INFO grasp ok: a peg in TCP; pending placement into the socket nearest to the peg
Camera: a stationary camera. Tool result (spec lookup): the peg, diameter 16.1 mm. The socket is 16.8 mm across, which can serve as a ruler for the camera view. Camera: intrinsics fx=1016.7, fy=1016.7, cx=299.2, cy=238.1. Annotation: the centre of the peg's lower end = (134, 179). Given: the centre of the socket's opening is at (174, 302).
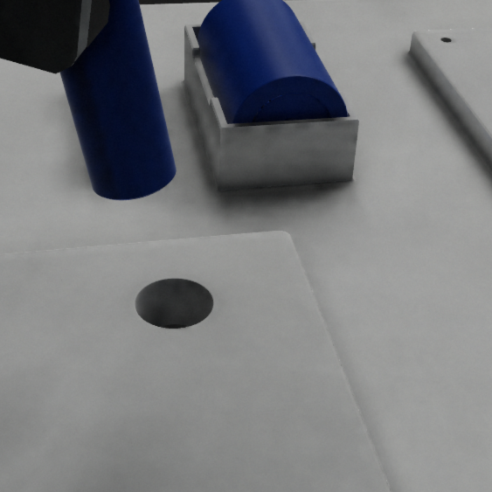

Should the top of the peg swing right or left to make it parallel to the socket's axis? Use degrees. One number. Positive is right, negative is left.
11

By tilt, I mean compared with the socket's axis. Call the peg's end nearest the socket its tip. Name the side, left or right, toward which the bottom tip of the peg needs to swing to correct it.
left

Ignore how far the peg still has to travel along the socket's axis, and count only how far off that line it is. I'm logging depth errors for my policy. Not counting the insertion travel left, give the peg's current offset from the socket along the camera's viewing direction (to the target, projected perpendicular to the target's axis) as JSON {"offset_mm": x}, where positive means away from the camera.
{"offset_mm": -7.7}

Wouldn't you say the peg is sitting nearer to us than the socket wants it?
Yes

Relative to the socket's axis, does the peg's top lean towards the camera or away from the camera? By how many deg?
3° away

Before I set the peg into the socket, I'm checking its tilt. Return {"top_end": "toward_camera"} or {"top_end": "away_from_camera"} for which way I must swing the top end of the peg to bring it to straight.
{"top_end": "toward_camera"}

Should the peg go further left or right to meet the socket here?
right

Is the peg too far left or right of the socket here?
left
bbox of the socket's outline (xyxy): [135, 278, 213, 327]
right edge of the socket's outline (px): (213, 301)
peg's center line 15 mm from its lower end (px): (116, 108)
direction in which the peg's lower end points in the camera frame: [0.13, 0.82, 0.55]
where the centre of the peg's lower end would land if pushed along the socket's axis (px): (139, 326)
